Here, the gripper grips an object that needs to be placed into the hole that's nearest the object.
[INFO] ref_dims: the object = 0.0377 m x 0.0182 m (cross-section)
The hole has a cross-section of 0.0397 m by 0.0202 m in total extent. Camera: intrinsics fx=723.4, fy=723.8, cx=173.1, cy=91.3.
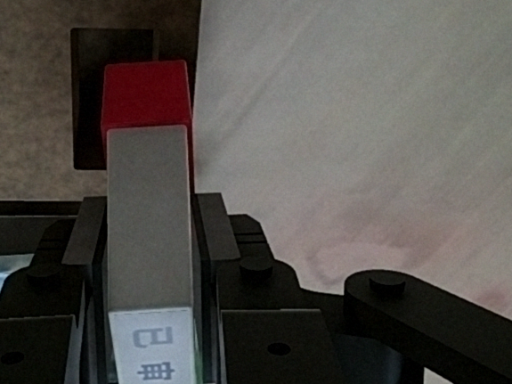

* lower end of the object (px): (150, 127)
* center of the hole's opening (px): (114, 103)
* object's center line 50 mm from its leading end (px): (154, 299)
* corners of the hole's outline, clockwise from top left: (70, 27), (159, 29), (153, 170), (73, 170)
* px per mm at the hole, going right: 4.2
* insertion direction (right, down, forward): [-0.06, -0.51, 0.86]
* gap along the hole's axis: 5.0 mm
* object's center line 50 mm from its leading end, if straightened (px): (158, 283)
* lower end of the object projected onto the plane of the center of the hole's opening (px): (149, 116)
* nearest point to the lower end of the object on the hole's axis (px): (114, 114)
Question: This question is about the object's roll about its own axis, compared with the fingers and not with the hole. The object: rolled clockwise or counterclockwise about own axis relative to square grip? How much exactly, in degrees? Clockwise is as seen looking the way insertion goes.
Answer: counterclockwise, 2 degrees
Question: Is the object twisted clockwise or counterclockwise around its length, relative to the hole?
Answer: counterclockwise
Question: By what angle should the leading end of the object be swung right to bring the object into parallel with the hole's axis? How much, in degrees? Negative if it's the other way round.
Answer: -1
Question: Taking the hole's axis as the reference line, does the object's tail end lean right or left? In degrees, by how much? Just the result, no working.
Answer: left, 1 degree
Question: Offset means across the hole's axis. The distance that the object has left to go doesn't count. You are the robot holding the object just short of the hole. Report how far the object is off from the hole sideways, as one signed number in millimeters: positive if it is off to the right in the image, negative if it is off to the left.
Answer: +8.5 mm
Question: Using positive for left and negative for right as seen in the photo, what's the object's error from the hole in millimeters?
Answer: -8.5 mm
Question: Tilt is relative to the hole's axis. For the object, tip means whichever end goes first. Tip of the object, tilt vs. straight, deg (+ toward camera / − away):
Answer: 5°
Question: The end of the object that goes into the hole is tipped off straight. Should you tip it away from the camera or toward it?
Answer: away
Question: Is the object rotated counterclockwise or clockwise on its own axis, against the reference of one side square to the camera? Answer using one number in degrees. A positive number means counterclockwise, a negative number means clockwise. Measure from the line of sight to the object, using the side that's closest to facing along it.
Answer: 3
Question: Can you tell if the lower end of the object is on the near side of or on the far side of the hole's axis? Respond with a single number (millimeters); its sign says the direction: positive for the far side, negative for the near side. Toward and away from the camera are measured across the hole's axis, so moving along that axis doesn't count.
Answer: 3.9
